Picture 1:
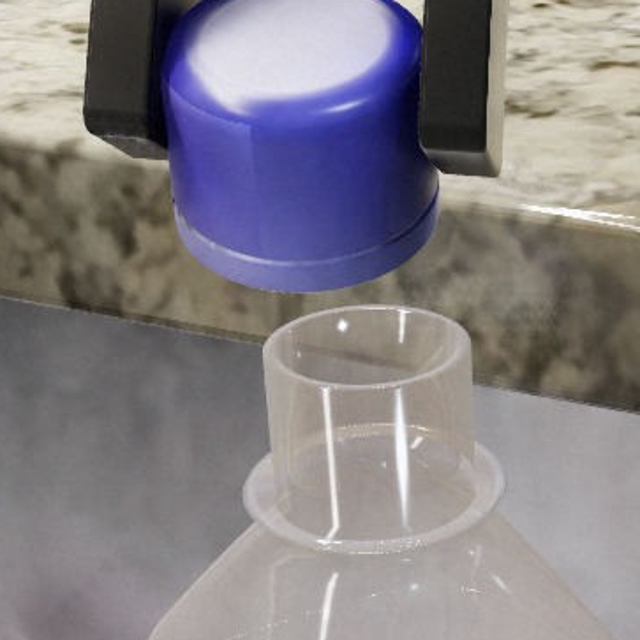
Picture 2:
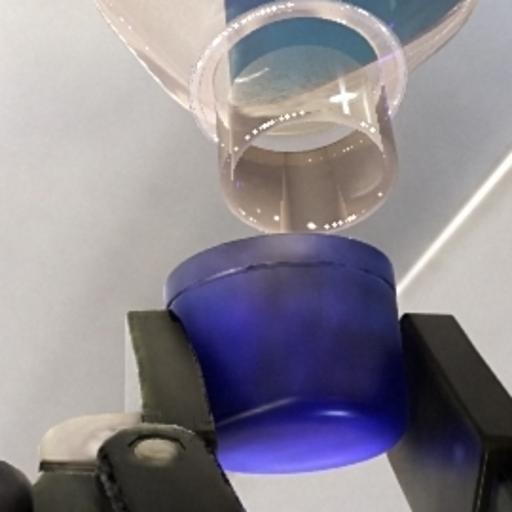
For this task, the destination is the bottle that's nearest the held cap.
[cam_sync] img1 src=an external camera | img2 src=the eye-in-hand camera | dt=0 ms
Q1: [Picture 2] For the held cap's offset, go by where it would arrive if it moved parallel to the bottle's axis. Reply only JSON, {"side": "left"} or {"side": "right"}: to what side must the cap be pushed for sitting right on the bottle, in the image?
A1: {"side": "right"}
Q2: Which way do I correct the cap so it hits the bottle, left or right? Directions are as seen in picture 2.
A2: right
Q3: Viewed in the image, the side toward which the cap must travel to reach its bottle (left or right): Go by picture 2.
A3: Right
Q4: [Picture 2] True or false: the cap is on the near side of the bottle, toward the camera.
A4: False
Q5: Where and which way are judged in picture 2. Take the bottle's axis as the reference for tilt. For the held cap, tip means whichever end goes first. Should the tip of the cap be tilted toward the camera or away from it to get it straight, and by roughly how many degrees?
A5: Away from the camera, 16.7°
